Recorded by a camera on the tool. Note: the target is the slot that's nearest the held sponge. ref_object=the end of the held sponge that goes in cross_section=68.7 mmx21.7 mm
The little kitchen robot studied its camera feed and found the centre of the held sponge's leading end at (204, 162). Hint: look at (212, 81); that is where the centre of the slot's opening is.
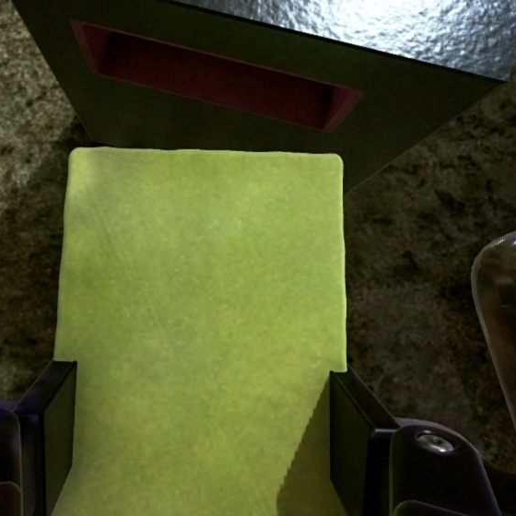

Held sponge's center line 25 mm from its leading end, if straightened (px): (179, 250)
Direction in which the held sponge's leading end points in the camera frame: [0.04, -0.99, 0.15]

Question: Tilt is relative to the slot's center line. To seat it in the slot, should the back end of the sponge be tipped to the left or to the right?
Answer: left

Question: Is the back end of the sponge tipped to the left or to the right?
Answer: right
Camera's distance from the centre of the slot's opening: 12.8 cm

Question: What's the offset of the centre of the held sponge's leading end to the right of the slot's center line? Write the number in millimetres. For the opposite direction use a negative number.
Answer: +3.8

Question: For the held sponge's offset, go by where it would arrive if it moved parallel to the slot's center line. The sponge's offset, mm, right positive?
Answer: 3.8 mm

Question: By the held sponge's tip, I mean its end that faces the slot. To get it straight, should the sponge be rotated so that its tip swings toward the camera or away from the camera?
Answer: Toward the camera

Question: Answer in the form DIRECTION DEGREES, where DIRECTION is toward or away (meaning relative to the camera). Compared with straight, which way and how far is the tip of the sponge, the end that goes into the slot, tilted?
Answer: away 2

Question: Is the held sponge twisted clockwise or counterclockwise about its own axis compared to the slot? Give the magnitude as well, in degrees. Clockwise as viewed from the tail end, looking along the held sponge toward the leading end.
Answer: 1° counterclockwise

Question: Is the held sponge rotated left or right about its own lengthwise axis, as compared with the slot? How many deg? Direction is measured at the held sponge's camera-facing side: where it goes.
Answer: 1° left
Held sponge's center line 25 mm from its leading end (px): (201, 253)
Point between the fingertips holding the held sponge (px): (197, 378)
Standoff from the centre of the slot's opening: 23.1 mm
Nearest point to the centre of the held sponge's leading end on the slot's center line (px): (190, 158)
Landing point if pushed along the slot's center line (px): (225, 84)
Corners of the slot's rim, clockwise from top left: (79, 22), (353, 90), (323, 130), (99, 73)
